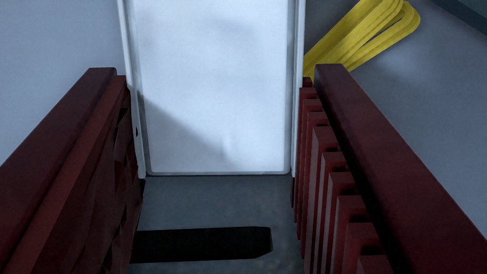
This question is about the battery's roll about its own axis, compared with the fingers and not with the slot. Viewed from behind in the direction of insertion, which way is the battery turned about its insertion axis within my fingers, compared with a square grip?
Clockwise
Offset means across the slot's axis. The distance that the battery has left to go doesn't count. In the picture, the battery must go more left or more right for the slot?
More left
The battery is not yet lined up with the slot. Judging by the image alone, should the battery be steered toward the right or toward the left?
Toward the left
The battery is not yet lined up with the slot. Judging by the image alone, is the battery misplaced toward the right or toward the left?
Toward the right
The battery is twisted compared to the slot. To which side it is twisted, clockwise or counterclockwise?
Clockwise
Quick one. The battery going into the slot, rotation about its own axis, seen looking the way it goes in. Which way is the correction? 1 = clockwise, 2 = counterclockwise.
2
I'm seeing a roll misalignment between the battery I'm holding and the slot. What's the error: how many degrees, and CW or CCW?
2° CW
